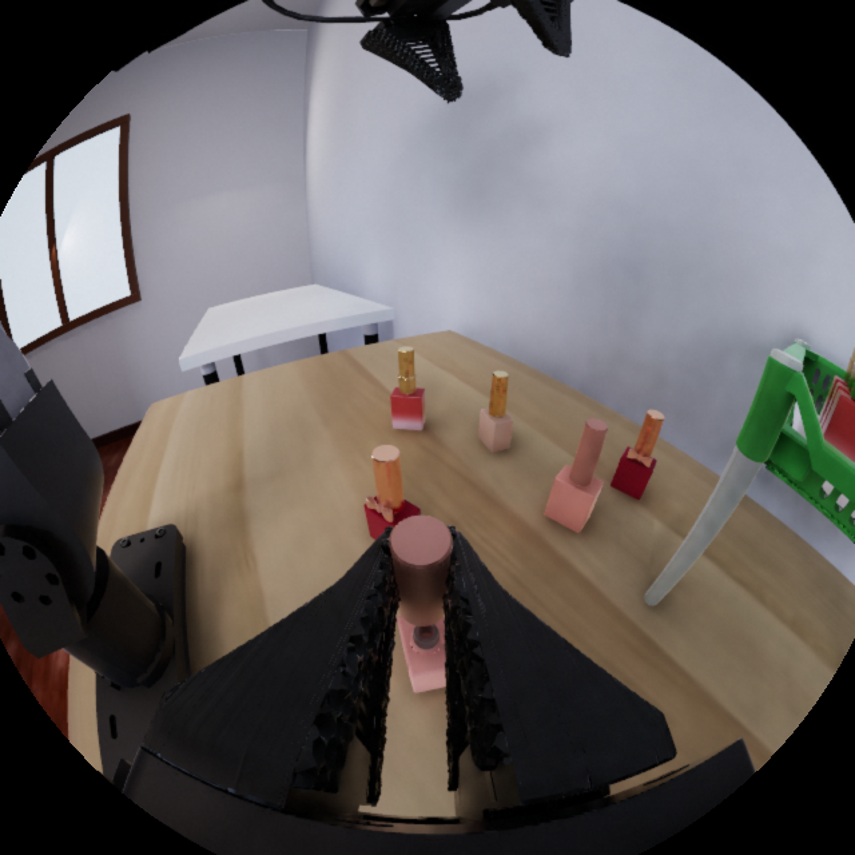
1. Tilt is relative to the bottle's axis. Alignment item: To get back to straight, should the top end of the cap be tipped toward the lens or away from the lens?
The top end should be tipped 6° away from the lens.
